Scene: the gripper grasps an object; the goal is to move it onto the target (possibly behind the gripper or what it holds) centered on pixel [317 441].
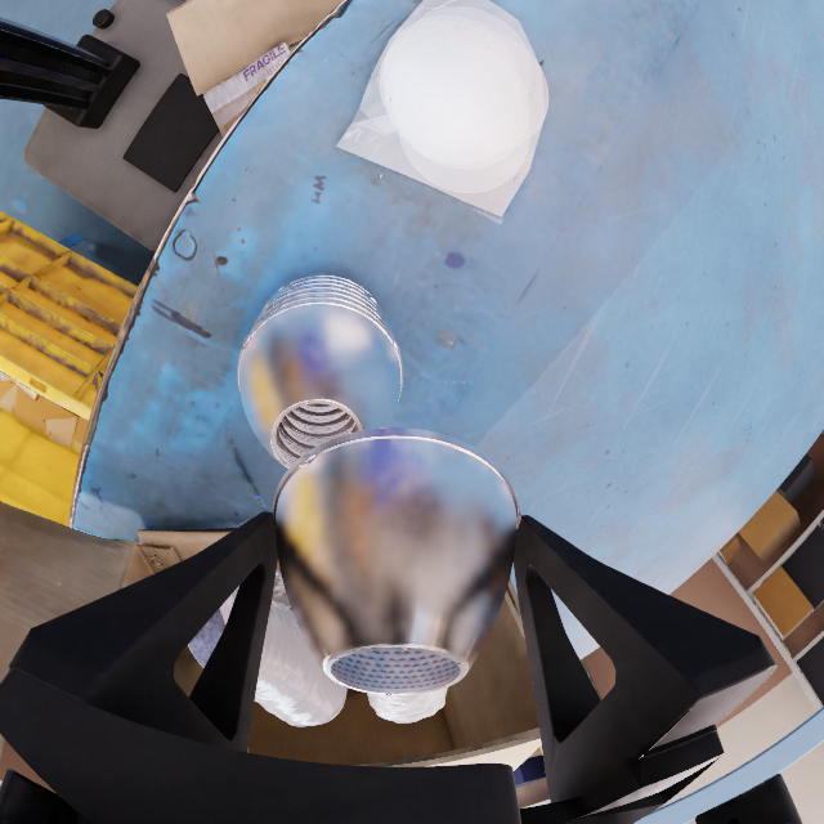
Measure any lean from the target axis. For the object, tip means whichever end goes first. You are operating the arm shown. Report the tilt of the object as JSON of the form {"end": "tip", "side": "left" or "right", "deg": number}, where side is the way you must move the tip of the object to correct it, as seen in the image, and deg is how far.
{"end": "tip", "side": "left", "deg": 9}
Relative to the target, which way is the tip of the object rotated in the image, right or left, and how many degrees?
Right, 9 degrees
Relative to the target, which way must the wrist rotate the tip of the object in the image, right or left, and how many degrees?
Left, 9 degrees
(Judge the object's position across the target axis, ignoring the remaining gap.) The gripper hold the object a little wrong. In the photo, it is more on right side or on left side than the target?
Right side
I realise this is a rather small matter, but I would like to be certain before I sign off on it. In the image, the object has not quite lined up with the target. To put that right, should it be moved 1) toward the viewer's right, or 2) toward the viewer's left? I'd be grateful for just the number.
2
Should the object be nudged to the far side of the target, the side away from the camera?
No
